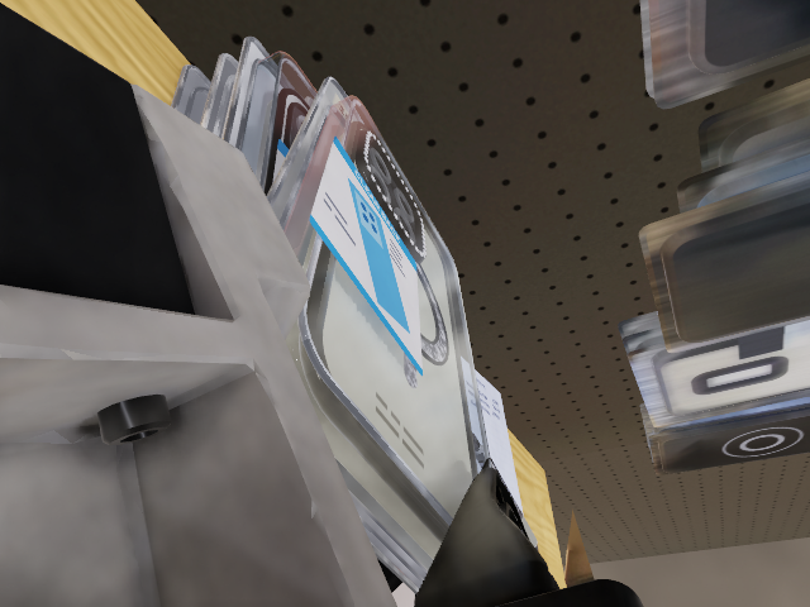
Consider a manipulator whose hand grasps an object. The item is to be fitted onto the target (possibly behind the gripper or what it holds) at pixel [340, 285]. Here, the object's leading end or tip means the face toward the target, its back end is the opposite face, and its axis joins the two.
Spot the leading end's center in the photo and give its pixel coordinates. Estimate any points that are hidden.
(381, 275)

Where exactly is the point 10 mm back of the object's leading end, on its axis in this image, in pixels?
(406, 263)

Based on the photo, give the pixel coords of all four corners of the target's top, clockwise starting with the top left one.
(282, 39), (391, 193), (409, 577), (208, 523)

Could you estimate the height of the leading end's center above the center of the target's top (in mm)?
16 mm

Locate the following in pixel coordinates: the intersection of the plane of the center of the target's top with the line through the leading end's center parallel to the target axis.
(341, 289)

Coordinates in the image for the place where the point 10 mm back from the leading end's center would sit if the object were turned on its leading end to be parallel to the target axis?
(407, 266)

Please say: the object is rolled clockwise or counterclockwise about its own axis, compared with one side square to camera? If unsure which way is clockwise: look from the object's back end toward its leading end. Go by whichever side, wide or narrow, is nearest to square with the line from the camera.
Counterclockwise

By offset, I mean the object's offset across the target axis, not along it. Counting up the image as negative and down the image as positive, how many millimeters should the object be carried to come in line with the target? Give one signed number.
-1 mm

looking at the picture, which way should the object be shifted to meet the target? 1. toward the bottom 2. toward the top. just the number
2

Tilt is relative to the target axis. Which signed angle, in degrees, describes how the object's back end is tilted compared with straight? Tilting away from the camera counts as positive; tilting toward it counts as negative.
+4.6°

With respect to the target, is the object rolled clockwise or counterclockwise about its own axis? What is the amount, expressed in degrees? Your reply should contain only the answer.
Clockwise, 19.3°

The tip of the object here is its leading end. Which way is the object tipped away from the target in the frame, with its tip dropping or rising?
dropping

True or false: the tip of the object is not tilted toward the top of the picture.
True

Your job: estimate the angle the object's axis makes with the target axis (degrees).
8.2°
